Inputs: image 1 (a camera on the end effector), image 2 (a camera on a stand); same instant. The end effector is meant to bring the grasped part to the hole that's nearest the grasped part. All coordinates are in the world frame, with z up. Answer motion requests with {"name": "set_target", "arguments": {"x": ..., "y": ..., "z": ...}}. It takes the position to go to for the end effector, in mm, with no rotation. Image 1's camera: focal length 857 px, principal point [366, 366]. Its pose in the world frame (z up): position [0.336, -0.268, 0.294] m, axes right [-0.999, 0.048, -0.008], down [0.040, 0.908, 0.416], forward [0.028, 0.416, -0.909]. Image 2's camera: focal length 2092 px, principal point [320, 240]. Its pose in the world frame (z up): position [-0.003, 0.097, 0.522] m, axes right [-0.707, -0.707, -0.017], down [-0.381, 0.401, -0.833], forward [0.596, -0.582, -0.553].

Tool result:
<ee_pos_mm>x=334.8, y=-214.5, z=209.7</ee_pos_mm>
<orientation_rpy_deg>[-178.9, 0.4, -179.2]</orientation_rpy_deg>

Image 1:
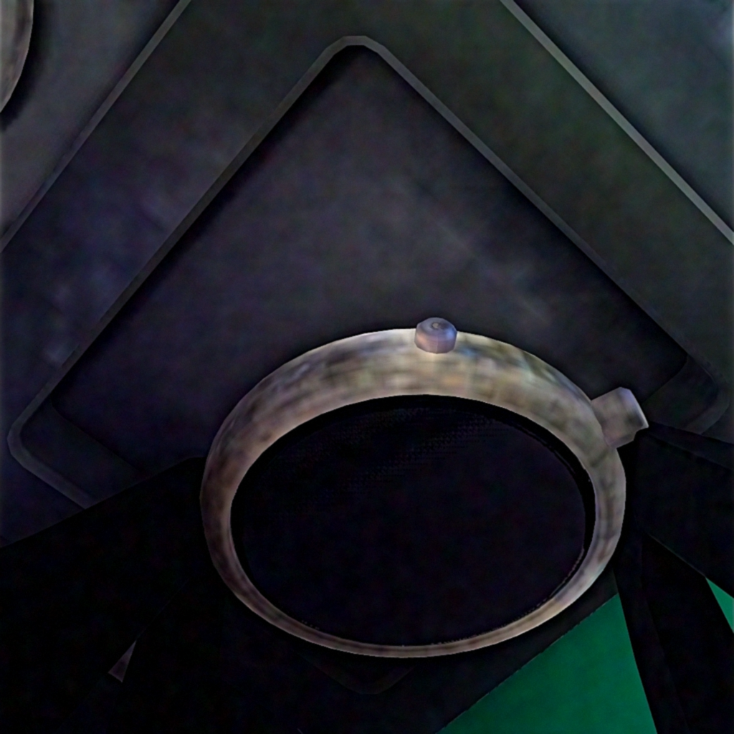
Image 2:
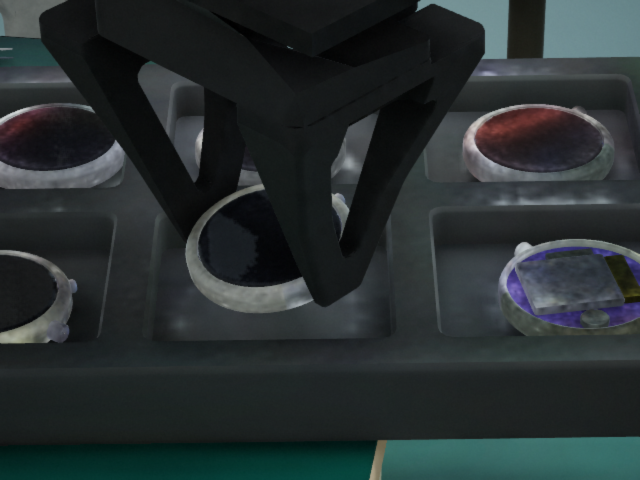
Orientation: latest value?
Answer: [-178.9, 0.4, -179.2]

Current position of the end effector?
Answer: x=334.8, y=-214.5, z=209.7
